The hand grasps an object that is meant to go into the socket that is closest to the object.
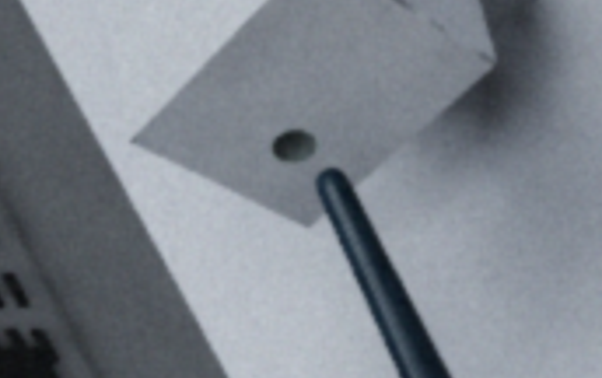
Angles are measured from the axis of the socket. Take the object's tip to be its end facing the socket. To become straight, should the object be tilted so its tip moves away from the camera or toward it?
It should be tilted so its tip moves away from the camera.
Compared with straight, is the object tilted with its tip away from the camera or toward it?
It's tilted with its tip toward the camera.
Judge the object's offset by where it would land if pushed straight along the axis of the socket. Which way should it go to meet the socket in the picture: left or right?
Left
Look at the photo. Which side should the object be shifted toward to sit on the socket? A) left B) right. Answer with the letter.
A
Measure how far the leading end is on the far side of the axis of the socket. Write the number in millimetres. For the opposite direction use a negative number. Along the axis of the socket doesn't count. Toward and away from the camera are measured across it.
-3.6
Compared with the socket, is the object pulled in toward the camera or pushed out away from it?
Pulled in
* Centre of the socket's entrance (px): [294, 146]
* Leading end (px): [326, 172]
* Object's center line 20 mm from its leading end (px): [385, 295]
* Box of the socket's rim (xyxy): [272, 129, 316, 162]
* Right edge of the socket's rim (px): [317, 142]
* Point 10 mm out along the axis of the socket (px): [303, 199]
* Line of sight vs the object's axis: 60 degrees
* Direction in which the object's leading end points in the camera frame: [-0.41, -0.84, 0.36]
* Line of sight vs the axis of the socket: 45 degrees
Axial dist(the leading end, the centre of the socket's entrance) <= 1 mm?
No
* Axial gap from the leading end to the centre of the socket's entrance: 9.2 mm
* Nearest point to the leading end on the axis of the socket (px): [302, 195]
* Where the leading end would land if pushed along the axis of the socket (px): [317, 123]
